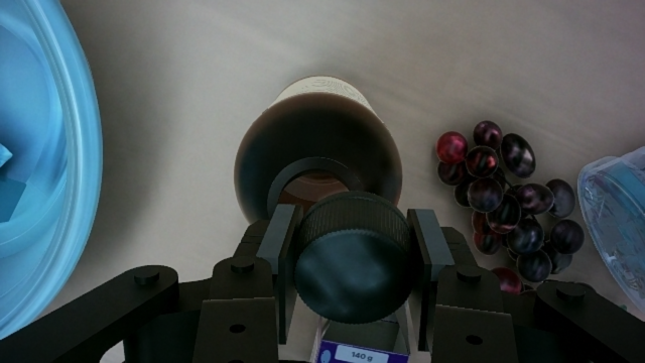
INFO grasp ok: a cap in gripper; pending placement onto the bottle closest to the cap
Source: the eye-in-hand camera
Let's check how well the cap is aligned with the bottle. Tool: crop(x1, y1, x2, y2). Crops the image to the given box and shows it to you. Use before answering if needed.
crop(220, 113, 470, 363)
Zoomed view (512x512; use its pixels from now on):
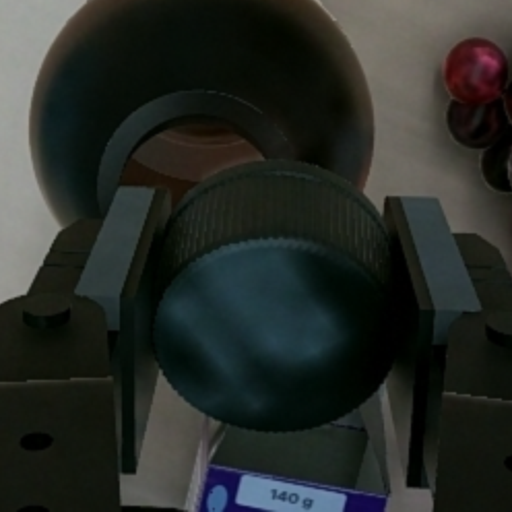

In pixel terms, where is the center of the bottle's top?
(198, 190)

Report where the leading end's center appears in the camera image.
(275, 260)

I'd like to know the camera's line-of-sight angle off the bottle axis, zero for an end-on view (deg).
17.0

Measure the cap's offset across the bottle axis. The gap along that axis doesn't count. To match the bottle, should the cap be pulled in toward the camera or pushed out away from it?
Pulled in

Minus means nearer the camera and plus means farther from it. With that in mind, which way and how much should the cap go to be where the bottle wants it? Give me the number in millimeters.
-0.7 mm

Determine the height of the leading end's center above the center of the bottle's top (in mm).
30.9

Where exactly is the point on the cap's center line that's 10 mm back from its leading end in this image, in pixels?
(274, 305)

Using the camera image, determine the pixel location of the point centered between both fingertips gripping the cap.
(274, 275)

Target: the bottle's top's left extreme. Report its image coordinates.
(96, 194)

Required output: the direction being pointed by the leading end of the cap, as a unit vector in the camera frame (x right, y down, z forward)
[0.06, -0.47, 0.88]

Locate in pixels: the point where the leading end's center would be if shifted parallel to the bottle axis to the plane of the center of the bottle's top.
(266, 191)

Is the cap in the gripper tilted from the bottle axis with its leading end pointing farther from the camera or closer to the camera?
Closer

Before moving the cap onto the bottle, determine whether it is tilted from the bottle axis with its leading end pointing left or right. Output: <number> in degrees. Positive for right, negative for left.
3.8

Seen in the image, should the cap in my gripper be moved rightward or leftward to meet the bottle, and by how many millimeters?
Leftward, 10.8 mm

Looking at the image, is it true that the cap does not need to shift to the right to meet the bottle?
Yes

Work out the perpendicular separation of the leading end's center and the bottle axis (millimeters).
10.8
